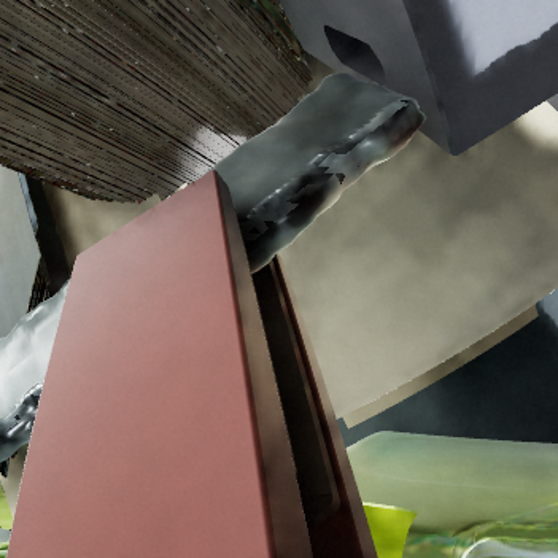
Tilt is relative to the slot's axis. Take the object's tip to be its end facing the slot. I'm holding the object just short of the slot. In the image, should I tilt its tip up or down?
Down
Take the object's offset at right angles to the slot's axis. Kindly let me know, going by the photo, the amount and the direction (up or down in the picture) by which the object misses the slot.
Down, 8 mm
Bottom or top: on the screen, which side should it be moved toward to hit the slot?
top
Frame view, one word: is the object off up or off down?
down
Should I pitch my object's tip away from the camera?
No.
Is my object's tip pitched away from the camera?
Yes.
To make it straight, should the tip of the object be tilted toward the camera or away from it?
The tip should be tilted 7° toward the camera.
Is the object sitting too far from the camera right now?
No
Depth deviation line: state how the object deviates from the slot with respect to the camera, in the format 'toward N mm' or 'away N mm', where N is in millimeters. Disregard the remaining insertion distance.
toward 15 mm
